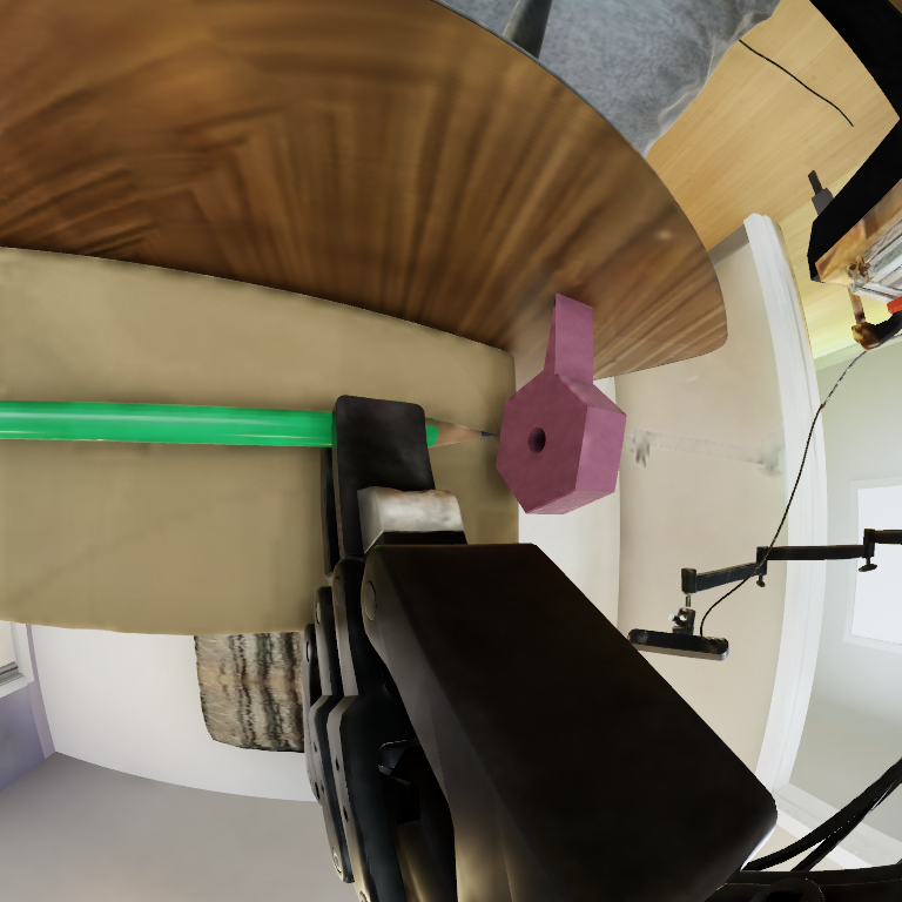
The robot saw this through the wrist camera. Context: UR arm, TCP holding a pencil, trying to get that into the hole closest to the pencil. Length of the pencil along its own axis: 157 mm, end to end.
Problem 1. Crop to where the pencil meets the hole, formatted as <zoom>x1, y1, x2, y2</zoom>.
<zoom>390, 380, 560, 550</zoom>
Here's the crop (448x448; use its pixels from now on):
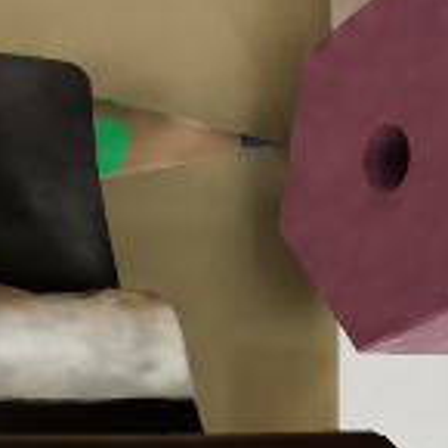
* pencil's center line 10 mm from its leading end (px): (203, 142)
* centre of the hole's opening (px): (386, 158)
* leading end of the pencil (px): (279, 146)
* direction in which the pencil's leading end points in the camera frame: [0.86, 0.02, 0.51]
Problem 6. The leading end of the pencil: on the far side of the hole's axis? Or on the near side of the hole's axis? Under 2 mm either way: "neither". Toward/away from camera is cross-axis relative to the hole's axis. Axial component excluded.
neither
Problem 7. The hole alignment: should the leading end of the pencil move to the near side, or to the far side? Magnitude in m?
far side, 0.0004 m
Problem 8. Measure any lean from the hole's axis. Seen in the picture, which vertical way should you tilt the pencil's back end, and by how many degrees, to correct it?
Up, 4°
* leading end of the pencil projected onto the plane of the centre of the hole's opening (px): (387, 161)
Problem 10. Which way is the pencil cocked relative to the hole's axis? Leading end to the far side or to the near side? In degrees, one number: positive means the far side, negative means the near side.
2
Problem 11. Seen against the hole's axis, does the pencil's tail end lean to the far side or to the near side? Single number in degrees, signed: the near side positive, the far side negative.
2
